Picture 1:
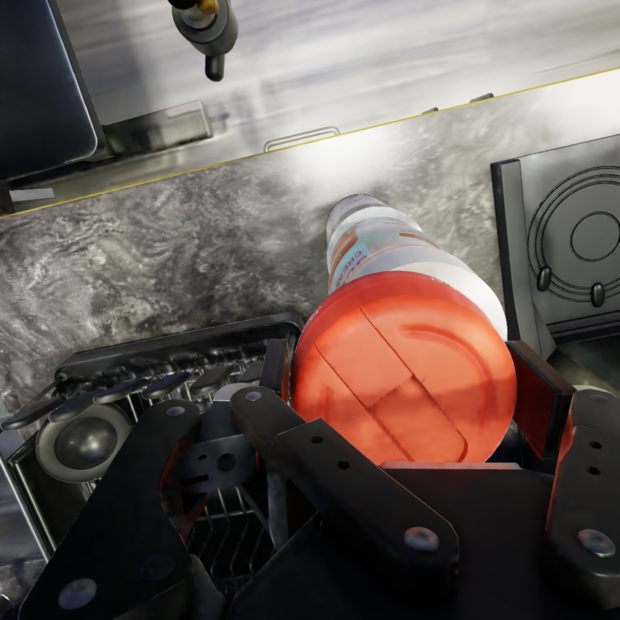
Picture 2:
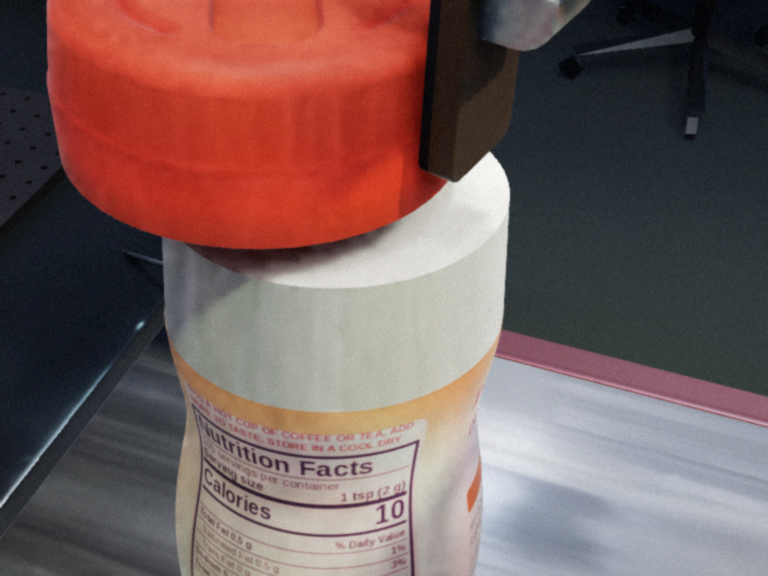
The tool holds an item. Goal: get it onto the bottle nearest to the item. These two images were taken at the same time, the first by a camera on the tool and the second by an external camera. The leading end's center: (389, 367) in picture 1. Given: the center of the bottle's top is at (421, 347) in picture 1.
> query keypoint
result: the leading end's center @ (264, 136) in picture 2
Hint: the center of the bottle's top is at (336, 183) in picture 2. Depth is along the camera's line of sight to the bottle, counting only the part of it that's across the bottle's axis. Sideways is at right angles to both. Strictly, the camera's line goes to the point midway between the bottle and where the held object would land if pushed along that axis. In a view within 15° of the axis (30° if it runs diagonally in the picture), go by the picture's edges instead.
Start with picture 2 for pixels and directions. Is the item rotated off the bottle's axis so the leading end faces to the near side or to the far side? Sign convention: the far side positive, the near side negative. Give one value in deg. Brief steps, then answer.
If it were straight, the item would be seen about 59° from end-on
It's seen about 58° from end-on
Its tail end leans 59 - 58 = 1° to the near side, so its leading end points to the far side
Answer: 1
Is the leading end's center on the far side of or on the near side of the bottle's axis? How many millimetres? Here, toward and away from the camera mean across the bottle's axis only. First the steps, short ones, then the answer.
Picture 2: leading end at (264, 136), bottle at (336, 183)
Picture 1: leading end at (389, 367), bottle at (421, 347)
Let g be the gap along the axis, d the offset away from picture 2's camera, and s the offset to the right in picture 2
s ≈ -13.9 mm
In picture 2 it looks 8.4 mm out along the axis: 0.84 g + 0.54 d + 0.02 s = 8.4
In picture 1 it looks 1.4 mm out along the axis: 0.42 g - 0.9 d - 0.08 s = 1.4
Solving: g = 8.1 mm, d = 3.5 mm
Answer: Far side, 3.5 mm
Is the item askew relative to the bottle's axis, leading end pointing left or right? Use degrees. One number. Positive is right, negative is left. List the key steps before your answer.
Leading end at (264, 136)
20 mm back along its center line: (264, 41)
If it were straight, that would be at (262, 40)
The difference has a component of 1.6 px right
At about 5.59 px/mm, that's 1.6 / 5.59 = 0.3 mm
Its tail end leans asin(0.3 / 20) = 1° that way, so its leading end points left
Answer: -1
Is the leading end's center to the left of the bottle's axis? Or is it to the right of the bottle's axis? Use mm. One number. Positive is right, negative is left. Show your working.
Leading end at (264, 136), bottle at (336, 183)
Gap along the axis ≈ 8.1 mm
Pushed straight on, it lands at (265, 173)
Its miss has a component of 71.5 px left
Scale that way ≈ 5.16 px/mm
Offset = 71.5 / 5.16 = 13.9 mm
Answer: -13.9
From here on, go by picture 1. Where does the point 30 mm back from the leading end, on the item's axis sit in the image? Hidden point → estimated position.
(405, 408)
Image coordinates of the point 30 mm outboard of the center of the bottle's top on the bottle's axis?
(440, 381)
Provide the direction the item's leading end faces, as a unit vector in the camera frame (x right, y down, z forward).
[0.00, -0.31, 0.95]
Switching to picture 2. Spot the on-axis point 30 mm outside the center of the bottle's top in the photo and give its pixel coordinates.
(340, 40)
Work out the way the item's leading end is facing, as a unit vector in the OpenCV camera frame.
[-0.06, 0.77, 0.63]
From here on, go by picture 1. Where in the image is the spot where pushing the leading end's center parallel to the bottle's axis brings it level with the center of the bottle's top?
(386, 358)
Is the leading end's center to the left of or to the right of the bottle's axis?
Left
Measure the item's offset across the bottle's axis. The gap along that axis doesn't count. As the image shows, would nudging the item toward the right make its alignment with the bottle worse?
No
